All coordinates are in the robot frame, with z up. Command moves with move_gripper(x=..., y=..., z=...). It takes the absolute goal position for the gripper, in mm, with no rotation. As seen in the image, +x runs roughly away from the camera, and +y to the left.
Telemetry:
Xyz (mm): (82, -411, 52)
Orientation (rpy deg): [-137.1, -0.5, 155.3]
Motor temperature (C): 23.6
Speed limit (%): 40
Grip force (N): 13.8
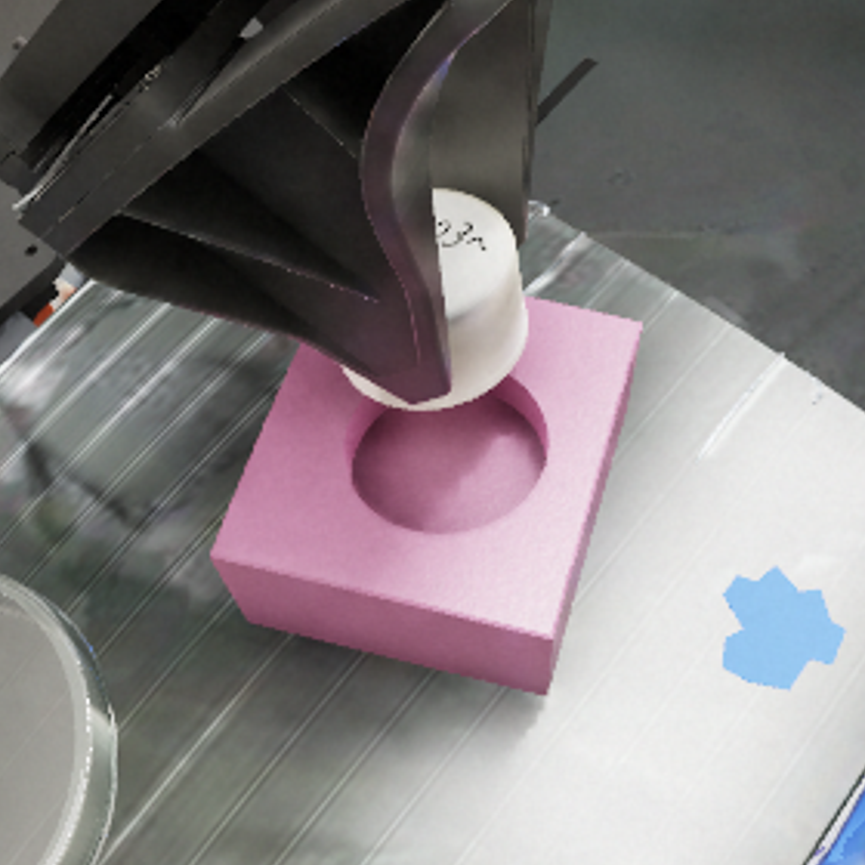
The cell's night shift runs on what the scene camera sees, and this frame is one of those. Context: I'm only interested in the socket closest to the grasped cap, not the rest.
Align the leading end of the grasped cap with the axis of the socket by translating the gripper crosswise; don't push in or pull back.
move_gripper(x=58, y=-412, z=52)
